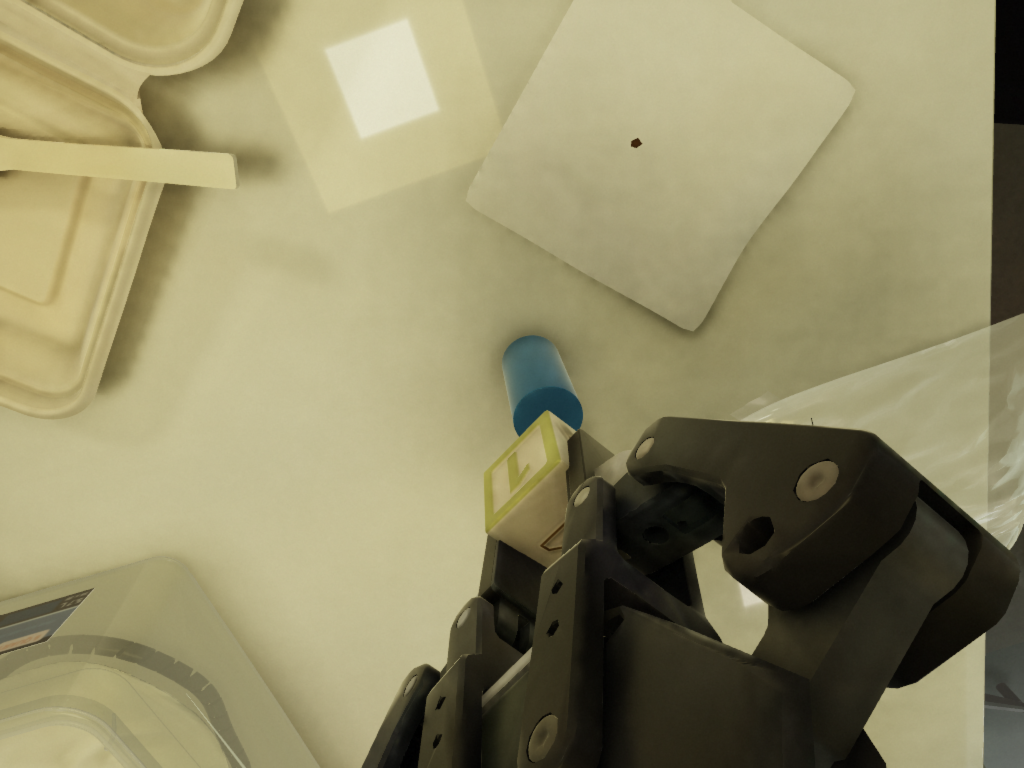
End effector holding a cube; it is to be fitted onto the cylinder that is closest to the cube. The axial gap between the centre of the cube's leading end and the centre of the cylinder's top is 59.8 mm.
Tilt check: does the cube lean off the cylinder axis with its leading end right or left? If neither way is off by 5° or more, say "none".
none
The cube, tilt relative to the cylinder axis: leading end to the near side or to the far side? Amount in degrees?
Far side, 1°
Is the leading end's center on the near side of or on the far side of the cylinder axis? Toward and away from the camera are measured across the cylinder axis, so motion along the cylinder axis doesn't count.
Near side
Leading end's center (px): [550, 467]
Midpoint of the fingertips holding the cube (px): [560, 495]
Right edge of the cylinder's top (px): [582, 408]
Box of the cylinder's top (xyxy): [513, 386, 583, 449]
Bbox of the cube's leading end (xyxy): [482, 406, 618, 523]
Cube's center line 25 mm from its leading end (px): [562, 516]
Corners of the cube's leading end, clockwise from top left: [545, 406], [618, 462], [555, 523], [482, 473]
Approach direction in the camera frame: [-0.09, -0.42, 0.90]
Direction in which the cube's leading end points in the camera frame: [-0.07, -0.41, 0.91]
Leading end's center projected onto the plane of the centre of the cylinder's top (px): [528, 385]
